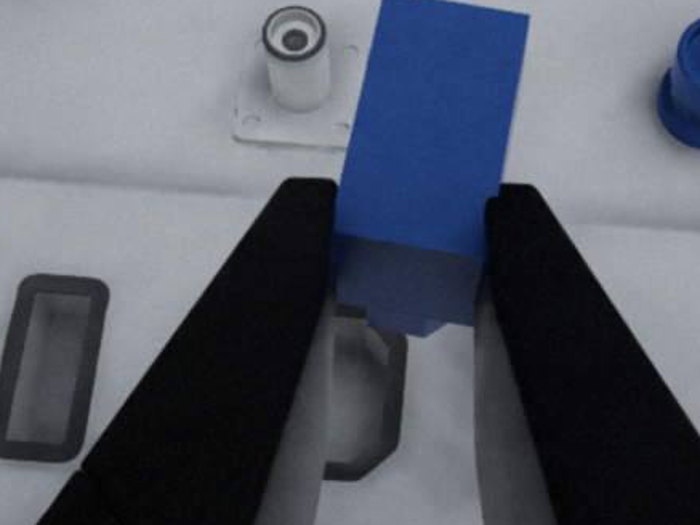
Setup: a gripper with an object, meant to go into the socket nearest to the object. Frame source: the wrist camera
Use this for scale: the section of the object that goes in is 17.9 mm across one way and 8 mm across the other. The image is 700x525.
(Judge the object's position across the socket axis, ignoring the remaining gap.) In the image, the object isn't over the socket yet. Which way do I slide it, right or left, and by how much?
Left, 9.5 mm

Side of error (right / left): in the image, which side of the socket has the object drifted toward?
Right

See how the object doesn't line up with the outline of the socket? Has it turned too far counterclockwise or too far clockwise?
clockwise

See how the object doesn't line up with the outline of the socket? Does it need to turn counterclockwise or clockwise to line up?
counterclockwise

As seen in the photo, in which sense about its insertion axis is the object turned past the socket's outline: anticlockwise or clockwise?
clockwise

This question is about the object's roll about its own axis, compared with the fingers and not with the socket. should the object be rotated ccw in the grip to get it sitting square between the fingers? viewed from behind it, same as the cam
yes

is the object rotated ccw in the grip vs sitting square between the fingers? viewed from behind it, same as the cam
no
